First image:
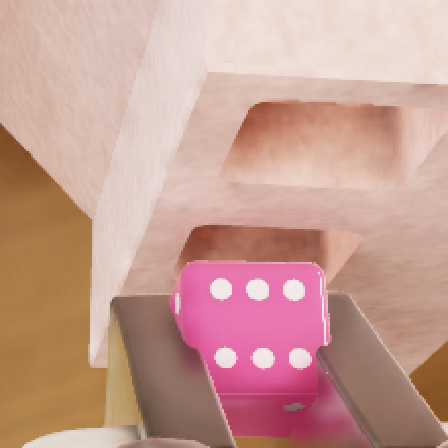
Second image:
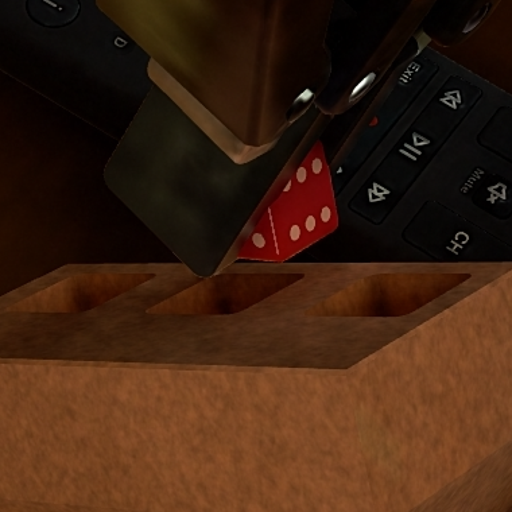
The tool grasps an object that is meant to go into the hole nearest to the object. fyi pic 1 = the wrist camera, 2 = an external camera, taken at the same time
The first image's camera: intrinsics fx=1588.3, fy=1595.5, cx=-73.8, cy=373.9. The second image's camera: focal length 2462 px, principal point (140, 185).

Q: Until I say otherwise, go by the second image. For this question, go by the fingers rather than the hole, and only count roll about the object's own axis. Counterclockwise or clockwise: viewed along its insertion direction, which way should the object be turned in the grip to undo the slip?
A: It should be turned counterclockwise in the grip.

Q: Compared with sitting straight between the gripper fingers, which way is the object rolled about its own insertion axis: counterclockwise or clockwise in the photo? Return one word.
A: clockwise

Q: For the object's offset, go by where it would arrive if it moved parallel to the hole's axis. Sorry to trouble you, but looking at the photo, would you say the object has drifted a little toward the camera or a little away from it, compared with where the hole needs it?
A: toward

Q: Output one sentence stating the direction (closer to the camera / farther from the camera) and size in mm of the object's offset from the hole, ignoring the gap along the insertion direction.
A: The object is 1.8 mm closer to the camera.

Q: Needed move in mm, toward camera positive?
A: -1.8 mm

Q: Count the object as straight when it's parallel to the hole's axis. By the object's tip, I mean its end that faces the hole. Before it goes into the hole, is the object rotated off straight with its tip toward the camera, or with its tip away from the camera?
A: It's rotated with its tip away from the camera.

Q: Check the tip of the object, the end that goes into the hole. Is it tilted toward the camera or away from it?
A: Away from it

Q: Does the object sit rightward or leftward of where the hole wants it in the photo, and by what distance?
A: Rightward, 8.1 mm
